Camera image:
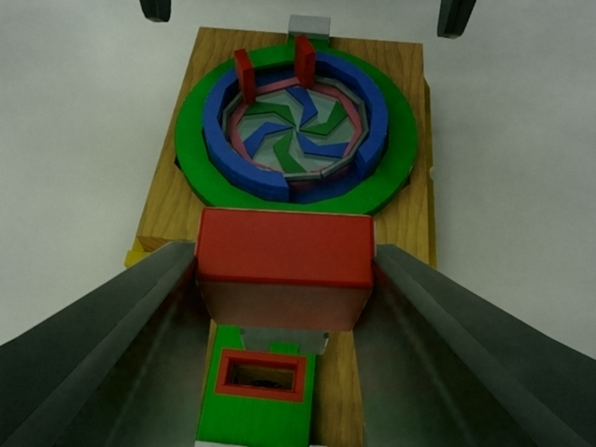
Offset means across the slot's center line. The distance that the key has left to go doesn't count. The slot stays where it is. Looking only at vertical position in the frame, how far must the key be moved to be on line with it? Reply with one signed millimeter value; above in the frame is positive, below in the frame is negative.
+1 mm
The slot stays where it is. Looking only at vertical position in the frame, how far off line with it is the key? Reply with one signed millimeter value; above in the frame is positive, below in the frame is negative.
-1 mm
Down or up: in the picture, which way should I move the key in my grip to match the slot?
up
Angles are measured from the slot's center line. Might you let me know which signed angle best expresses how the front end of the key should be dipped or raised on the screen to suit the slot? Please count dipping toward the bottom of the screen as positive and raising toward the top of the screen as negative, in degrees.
+4°
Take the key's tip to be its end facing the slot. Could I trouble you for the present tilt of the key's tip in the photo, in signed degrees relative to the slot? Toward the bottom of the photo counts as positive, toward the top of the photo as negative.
-4°
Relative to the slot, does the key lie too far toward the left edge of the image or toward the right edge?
It lies too far toward the right edge.
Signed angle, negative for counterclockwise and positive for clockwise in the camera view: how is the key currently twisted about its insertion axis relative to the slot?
-3°
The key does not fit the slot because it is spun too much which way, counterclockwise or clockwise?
counterclockwise
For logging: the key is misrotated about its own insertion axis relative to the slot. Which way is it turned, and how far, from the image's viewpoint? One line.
counterclockwise 3 degrees
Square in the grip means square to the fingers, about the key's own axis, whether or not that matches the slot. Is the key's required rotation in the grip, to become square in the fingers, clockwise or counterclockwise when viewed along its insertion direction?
Counterclockwise
